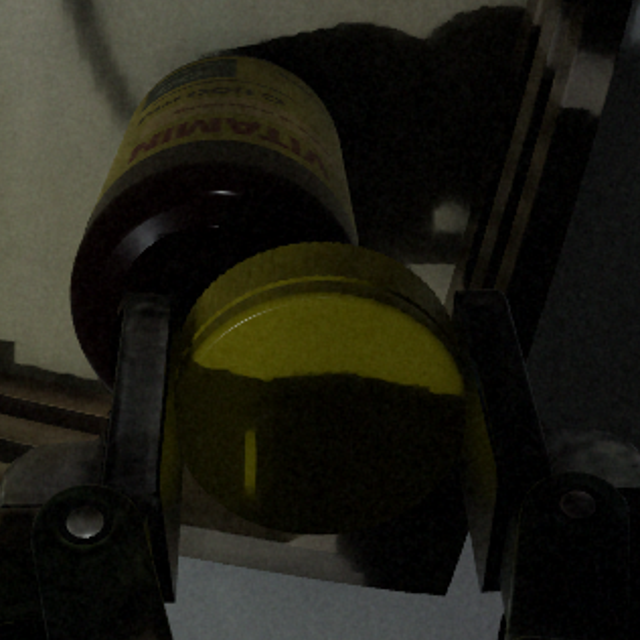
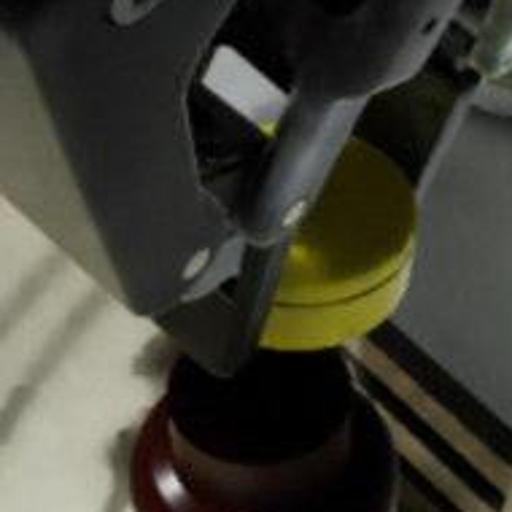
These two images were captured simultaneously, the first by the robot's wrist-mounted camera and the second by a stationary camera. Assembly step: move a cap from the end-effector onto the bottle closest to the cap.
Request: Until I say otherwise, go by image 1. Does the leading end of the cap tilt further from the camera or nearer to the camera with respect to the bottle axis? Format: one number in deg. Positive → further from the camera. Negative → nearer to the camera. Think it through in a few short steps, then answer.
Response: Leading end at (317, 367)
10 mm back along its center line: (320, 406)
If it were straight, that would be at (320, 401)
The difference has a component of 5.4 px further from the camera
At about 6.5 px/mm, that's 5.4 / 6.5 = 0.8 mm
Its back end leans asin(0.8 / 10) = 5° that way, so its leading end points nearer to the camera
Answer: -5

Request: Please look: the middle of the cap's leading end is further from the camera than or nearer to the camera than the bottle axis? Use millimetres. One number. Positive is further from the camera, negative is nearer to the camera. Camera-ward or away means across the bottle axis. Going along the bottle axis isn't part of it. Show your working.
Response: Image 1: leading end at (317, 367), bottle at (211, 360)
Image 2: leading end at (291, 259), bottle at (259, 388)
Let g be the gap along the axis, d the offset away from image 1's camera, and s the offset to the right in image 1
s ≈ 15.6 mm
In image 1 it looks -0.5 mm out along the axis: 0.45 g + 0.89 d - 0.08 s = -0.5
In image 2 it looks 21.5 mm out along the axis: 0.65 g - 0.53 d + 0.54 s = 21.5
Solving: g = 14.7 mm, d = -6.6 mm
Answer: -6.6

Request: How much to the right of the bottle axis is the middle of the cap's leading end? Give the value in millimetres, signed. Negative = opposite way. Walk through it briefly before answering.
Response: Leading end at (317, 367), bottle at (211, 360)
Gap along the axis ≈ 14.6 mm
Pushed straight on, it lands at (314, 324)
Its miss has a component of 102.1 px to the right
Scale that way ≈ 6.54 px/mm
Offset = 102.1 / 6.54 = 15.6 mm
Answer: 15.6

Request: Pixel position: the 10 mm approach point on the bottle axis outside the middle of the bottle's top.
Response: (208, 391)

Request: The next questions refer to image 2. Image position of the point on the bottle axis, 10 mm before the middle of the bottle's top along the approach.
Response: (257, 348)

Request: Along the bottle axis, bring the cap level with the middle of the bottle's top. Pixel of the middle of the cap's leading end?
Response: (291, 320)

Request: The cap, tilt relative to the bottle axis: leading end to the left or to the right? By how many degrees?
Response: left, 4°

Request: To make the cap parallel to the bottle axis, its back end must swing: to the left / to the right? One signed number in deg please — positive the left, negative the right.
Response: 4

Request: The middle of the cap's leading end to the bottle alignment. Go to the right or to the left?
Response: left

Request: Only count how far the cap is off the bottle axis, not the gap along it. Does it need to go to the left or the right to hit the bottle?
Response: left
